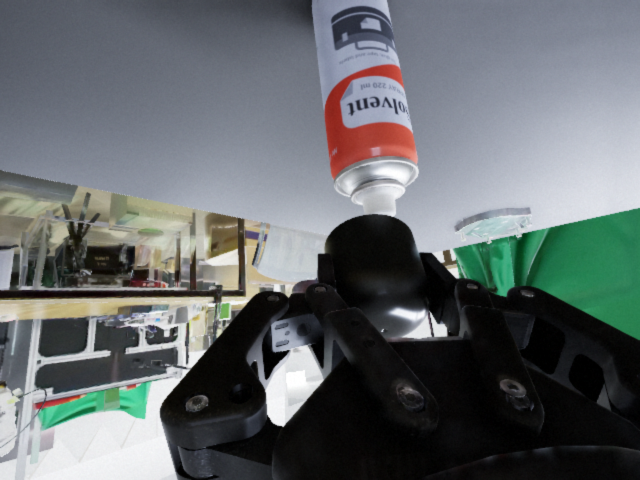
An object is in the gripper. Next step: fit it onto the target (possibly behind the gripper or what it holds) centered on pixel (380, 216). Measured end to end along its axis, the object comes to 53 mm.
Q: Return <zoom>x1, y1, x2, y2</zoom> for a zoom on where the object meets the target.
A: <zoom>300, 200, 460, 360</zoom>
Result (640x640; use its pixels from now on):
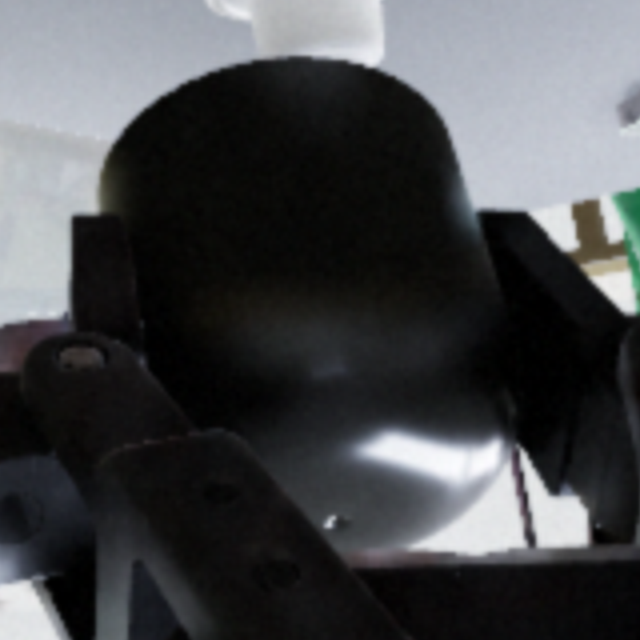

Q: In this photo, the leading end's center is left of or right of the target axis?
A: Left

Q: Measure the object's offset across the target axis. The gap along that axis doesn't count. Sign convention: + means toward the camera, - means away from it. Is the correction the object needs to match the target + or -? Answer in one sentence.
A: The correction is +.

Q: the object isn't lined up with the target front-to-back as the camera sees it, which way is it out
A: back, away from the camera

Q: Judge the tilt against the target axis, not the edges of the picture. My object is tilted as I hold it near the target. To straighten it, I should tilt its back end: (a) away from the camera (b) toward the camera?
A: a

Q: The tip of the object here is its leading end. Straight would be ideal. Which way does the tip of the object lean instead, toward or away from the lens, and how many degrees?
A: Away from the lens, 30°

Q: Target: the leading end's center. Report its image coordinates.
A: [274, 190]

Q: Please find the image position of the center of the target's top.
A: [323, 66]

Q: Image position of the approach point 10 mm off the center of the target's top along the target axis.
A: [333, 132]

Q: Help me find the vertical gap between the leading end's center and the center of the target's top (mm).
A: 16.6 mm

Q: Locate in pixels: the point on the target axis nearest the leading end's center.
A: [340, 176]

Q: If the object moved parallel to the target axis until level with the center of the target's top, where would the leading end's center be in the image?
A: [259, 83]

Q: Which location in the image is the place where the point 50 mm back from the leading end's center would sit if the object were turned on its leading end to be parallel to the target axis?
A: [324, 544]
